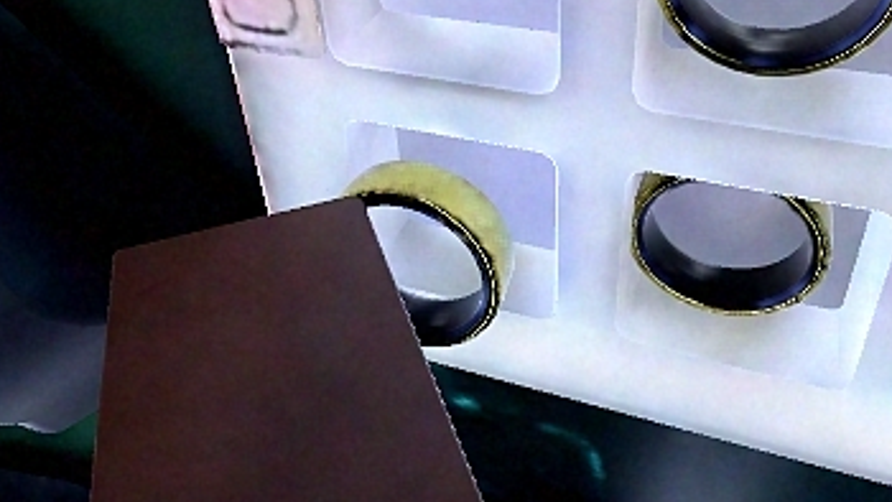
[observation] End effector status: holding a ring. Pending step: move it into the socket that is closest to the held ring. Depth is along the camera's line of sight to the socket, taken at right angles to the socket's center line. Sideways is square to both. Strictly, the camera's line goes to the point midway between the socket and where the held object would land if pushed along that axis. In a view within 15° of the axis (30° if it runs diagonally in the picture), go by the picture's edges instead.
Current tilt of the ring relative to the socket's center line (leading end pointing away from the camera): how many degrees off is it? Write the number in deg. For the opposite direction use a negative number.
6
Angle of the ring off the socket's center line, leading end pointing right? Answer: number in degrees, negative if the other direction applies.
-1
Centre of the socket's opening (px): (451, 223)
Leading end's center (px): (425, 238)
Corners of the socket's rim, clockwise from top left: (342, 118), (556, 156), (554, 321), (368, 276)
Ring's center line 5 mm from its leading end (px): (410, 263)
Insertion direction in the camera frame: [0.35, -0.55, 0.76]
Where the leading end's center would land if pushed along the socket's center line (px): (438, 216)
